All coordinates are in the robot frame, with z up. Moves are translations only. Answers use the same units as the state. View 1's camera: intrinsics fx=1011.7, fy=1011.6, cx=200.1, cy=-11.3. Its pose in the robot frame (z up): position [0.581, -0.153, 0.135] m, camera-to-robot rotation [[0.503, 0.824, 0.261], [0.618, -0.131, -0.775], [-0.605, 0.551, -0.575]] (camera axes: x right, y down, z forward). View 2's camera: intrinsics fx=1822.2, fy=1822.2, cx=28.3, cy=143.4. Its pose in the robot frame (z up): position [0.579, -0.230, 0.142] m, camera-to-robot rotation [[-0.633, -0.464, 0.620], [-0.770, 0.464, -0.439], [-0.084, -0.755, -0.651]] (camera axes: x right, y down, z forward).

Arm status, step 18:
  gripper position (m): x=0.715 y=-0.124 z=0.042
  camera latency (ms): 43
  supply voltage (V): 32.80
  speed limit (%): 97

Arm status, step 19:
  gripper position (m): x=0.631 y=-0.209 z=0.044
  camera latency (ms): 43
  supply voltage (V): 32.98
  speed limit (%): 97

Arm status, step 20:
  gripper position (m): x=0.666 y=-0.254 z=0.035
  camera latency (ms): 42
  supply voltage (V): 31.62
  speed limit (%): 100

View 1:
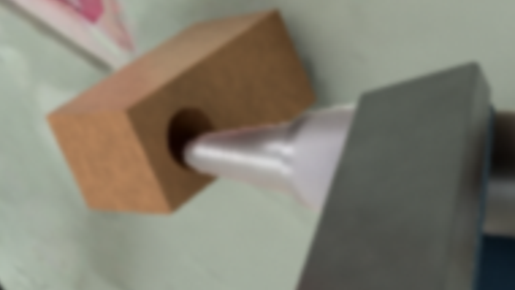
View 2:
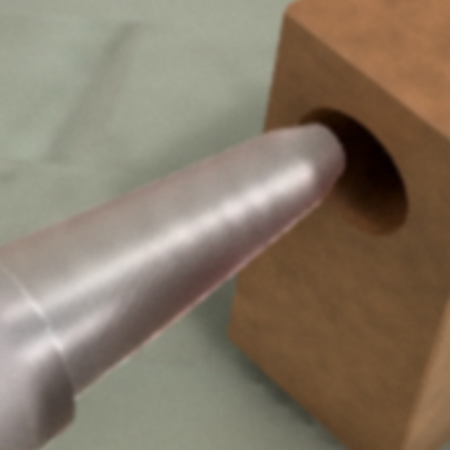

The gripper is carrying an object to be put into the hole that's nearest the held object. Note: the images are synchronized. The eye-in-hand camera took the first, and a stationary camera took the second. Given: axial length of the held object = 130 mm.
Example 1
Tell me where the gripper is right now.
x=0.666 y=-0.254 z=0.035

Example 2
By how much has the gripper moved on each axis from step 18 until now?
x=-0.049 y=-0.130 z=-0.007

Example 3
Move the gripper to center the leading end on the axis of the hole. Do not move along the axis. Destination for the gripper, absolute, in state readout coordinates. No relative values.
x=0.664 y=-0.254 z=0.033
